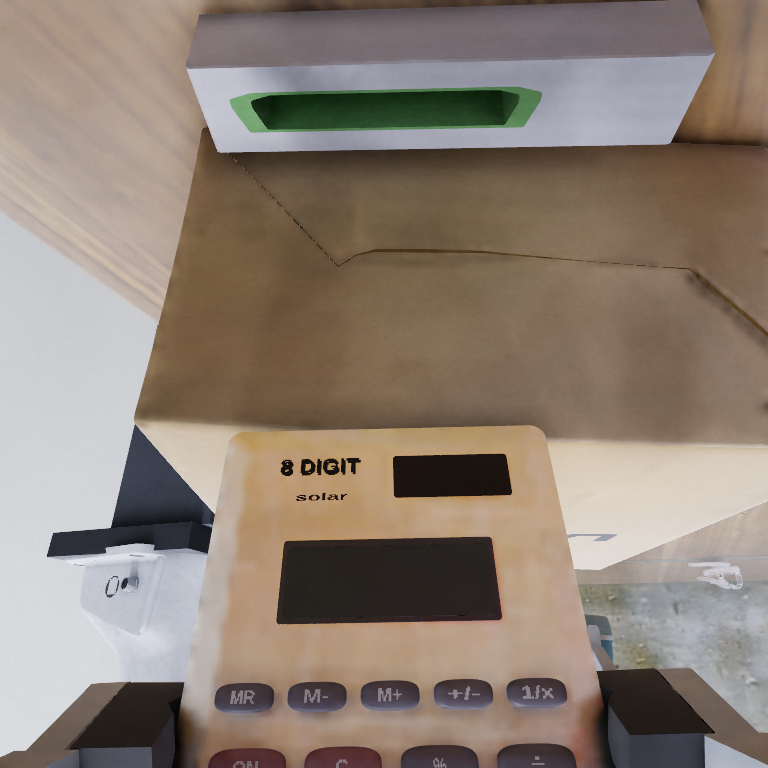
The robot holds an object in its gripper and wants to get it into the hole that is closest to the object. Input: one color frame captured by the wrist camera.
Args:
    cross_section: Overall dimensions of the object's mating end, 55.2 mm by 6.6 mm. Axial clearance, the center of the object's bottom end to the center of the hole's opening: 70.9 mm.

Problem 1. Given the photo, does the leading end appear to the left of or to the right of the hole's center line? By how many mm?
2 mm right
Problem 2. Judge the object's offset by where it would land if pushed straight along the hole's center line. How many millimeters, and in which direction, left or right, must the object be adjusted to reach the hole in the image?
2 mm, left
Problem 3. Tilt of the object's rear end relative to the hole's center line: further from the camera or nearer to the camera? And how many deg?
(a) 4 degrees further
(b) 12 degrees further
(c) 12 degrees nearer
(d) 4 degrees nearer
c
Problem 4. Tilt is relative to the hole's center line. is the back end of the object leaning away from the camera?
no
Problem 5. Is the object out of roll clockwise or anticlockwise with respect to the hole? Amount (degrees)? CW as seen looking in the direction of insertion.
1 degree clockwise
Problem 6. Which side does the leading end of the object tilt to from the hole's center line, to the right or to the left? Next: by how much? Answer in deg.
2 degrees left
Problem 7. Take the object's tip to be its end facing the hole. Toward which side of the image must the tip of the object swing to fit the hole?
Right
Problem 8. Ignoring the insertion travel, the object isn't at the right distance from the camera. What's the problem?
It's too far from the camera.
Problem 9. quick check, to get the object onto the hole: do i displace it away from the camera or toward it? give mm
toward the camera, 10 mm
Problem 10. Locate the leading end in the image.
(386, 433)
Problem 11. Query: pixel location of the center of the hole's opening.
(384, 110)
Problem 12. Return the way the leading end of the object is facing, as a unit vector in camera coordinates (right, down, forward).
[-0.01, -0.79, 0.61]
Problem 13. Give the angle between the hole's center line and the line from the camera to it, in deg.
38
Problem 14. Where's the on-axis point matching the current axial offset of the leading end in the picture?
(375, 410)
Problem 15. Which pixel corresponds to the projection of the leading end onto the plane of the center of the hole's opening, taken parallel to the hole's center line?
(392, 148)
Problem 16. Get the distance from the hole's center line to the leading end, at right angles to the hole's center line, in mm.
10
